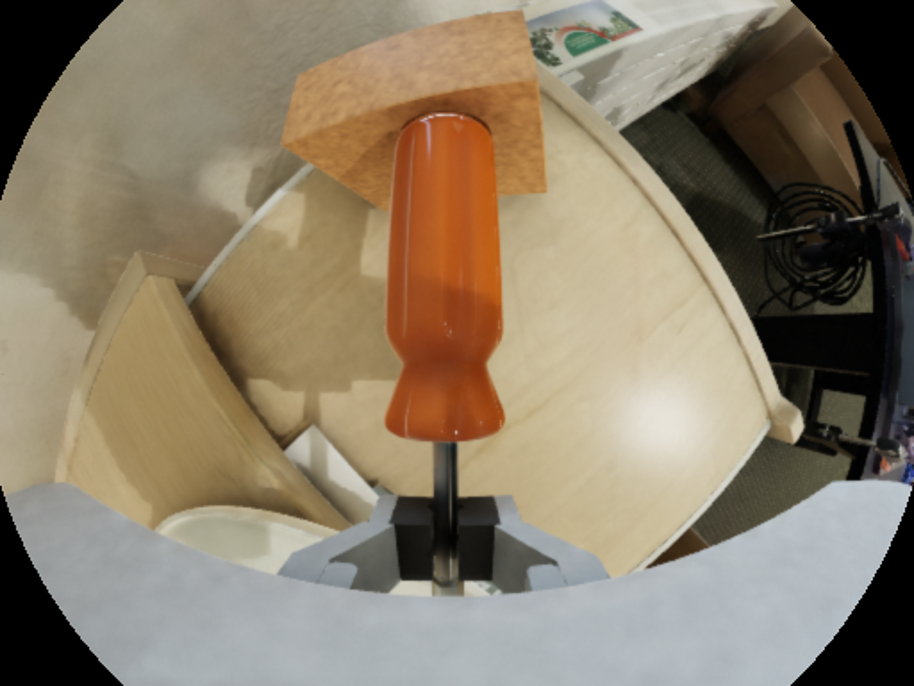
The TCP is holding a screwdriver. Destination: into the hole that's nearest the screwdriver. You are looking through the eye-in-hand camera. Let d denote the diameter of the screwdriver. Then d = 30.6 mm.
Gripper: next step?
Swing the screwdriver's back end 8° to the far side, pivoting on its leading end. Shift the screwdriver 6 mm to the far side. Then guide it straight in.
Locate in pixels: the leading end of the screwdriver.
(445, 138)
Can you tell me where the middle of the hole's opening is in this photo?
(444, 138)
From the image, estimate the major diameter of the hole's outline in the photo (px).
95 px
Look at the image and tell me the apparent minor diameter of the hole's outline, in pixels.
50 px
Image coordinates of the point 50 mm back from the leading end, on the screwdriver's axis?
(444, 285)
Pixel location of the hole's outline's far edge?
(444, 161)
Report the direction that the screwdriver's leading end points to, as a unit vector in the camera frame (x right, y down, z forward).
[-0.01, -0.99, 0.11]
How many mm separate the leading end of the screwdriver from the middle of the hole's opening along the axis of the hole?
4 mm
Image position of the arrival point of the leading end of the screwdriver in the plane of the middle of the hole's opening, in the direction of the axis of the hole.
(444, 128)
